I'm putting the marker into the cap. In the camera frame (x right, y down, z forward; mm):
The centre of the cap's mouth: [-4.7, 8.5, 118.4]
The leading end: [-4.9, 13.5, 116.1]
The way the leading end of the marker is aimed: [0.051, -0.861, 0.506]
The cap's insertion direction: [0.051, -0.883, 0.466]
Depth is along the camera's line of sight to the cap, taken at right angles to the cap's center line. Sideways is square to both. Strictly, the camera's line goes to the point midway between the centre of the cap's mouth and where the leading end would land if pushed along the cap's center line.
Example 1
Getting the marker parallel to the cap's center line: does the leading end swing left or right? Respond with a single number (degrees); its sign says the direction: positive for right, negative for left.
0

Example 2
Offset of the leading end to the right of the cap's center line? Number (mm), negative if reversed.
0.1

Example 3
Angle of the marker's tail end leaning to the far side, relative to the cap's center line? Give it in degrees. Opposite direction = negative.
-3
